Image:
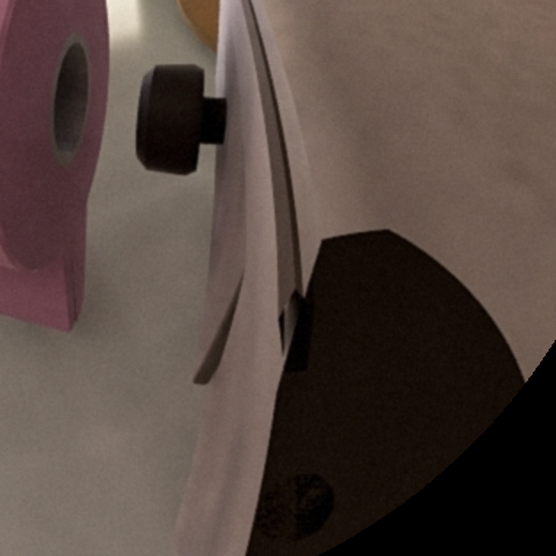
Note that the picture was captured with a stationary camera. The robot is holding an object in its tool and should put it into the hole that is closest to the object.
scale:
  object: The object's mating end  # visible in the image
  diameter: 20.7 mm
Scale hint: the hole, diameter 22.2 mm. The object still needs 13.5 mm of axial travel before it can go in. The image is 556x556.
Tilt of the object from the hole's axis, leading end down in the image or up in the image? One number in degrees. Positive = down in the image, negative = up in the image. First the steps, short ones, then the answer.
Leading end at x=142, y=116
50 mm back along its center line: x=393, y=122
If it were straight, that would be at x=393, y=125
The difference has a component of 2.5 px up in the image
At about 5.33 px/mm, that's 2.5 / 5.33 = 0.5 mm
Its tail end leans asin(0.5 / 50) = 1° that way, so its leading end points down in the image
=> 1
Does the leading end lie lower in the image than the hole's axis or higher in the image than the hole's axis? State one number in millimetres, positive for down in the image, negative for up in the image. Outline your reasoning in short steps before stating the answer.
Leading end at x=142, y=116, hole at x=73, y=99
Gap along the axis ≈ 13.5 mm
Pushed straight in, it lands at x=72, y=110
Its miss has a component of 10.2 px down in the image
Scale that way ≈ 5.14 px/mm
Offset = 10.2 / 5.14 = 2.0 mm
=> 2.0
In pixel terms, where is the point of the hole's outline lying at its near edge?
x=54, y=97
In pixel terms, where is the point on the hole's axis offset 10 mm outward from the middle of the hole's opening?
x=124, y=104
